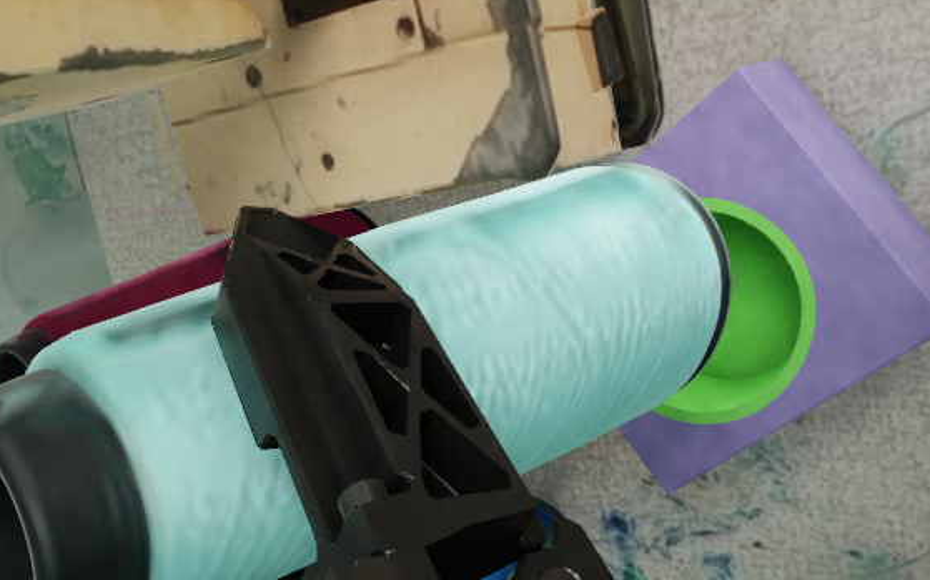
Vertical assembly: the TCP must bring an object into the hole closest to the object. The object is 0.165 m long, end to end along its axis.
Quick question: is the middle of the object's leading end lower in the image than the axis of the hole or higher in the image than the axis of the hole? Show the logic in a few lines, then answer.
Leading end at (611, 284), hole at (692, 310)
Gap along the axis ≈ 61.5 mm
Pushed straight in, it lands at (688, 237)
Its miss has a component of 72.5 px toward the top of the picture
Scale that way ≈ 2.85 px/mm
Offset = 72.5 / 2.85 = 25.4 mm
So: Higher
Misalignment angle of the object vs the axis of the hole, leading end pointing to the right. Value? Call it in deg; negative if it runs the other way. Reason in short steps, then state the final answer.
Leading end at (611, 284)
50 mm back along its center line: (502, 326)
If it were straight, that would be at (520, 340)
The difference has a component of 19.6 px to the left
At about 3.8 px/mm, that's 19.6 / 3.8 = 5.2 mm
Its back end leans asin(5.2 / 50) = 6° that way, so its leading end points to the right
So: +6
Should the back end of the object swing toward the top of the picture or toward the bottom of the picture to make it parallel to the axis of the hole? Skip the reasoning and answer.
Down
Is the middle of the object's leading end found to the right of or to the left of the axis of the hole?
Left
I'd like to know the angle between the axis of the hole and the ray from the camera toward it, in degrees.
26
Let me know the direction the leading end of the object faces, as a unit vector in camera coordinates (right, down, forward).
[0.59, -0.16, 0.79]
